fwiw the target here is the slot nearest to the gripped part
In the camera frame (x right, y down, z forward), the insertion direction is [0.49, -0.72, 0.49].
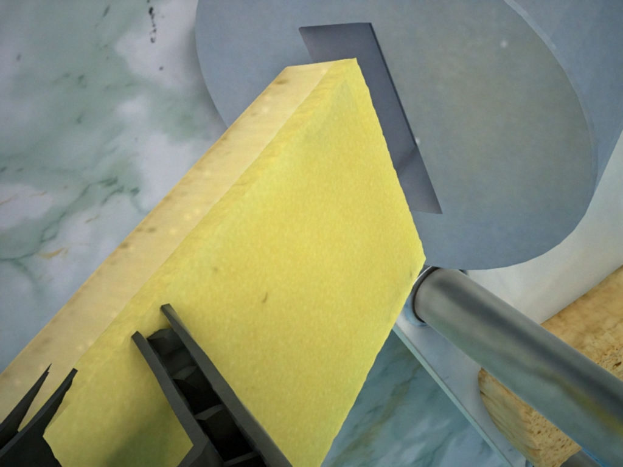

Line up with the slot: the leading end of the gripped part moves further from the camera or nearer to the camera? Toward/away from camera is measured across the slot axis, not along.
Further
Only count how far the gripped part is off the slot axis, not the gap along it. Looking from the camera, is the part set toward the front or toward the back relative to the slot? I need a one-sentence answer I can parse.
It is set toward the front.
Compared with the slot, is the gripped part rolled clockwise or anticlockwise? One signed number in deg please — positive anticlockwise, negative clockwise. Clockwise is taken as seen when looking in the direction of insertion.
1
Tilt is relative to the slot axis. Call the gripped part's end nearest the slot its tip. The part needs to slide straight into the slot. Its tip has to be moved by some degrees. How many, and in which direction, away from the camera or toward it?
8 degrees, toward the camera.
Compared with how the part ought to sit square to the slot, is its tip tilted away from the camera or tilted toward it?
Away from the camera
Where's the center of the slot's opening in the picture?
(375, 126)
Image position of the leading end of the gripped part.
(362, 167)
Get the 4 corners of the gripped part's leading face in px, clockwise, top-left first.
(287, 63), (358, 56), (427, 258), (364, 253)
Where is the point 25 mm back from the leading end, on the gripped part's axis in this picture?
(321, 225)
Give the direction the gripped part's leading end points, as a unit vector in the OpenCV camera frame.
[0.45, -0.65, 0.60]
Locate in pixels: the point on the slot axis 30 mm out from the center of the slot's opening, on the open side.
(325, 198)
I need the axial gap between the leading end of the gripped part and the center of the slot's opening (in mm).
16
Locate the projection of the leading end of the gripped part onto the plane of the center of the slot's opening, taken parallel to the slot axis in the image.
(388, 128)
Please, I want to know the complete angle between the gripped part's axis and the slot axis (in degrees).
8
